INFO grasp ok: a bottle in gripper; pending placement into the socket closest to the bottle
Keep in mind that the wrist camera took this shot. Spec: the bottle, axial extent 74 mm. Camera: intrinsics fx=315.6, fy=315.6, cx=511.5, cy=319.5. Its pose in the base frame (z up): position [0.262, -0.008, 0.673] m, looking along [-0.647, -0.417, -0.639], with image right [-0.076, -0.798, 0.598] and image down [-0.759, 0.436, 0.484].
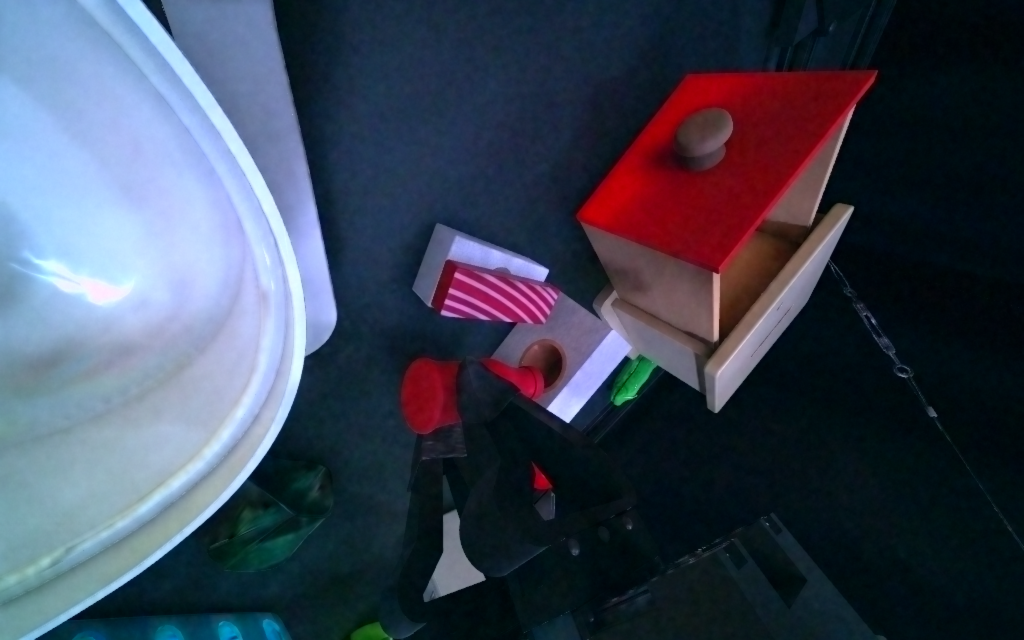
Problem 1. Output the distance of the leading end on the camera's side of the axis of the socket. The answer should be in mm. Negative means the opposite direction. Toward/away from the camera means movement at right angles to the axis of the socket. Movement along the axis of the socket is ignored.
8.2
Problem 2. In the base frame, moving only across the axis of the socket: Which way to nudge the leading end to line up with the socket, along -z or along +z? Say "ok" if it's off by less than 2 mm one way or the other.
-z
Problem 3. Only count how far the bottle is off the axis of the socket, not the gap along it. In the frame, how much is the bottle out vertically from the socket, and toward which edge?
12.2 mm, toward the bottom edge
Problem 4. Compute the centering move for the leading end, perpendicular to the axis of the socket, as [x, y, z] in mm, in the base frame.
[5.6, -7.0, -11.6]
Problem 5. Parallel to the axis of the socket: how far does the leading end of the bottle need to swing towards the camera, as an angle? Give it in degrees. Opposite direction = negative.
-5
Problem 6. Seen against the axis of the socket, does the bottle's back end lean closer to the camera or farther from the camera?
Farther
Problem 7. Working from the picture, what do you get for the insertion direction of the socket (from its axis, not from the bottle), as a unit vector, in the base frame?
[-0.78, -0.62, 0.00]
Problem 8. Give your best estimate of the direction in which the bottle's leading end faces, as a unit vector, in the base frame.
[-0.58, -0.82, -0.01]
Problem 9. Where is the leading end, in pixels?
(531, 383)
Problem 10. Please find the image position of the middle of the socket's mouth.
(541, 365)
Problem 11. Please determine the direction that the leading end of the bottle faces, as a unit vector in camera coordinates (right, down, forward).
[0.69, 0.08, 0.72]
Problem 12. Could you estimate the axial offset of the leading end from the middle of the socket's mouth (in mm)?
17.0 mm
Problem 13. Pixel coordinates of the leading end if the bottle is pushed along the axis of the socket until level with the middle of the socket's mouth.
(545, 387)
